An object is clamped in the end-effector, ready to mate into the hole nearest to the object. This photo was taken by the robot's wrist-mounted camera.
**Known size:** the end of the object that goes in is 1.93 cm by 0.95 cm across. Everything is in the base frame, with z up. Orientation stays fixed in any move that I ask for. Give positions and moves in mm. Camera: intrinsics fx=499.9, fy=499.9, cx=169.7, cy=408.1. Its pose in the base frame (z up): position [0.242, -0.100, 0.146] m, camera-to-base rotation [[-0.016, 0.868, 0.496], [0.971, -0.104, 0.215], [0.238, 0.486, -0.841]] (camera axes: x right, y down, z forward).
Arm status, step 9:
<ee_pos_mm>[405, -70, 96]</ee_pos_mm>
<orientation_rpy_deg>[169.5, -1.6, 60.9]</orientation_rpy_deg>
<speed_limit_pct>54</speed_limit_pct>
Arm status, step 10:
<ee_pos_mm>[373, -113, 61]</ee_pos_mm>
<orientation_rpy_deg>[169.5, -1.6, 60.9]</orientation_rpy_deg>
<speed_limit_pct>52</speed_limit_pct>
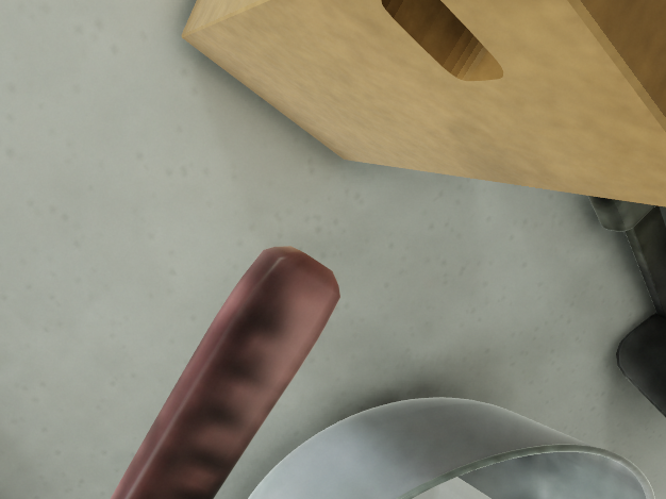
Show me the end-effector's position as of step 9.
[405, -70, 96]

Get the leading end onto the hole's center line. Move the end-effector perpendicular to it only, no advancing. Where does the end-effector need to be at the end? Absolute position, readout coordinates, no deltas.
[371, -116, 66]

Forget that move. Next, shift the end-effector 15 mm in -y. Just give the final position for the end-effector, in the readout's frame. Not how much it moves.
[373, -128, 61]
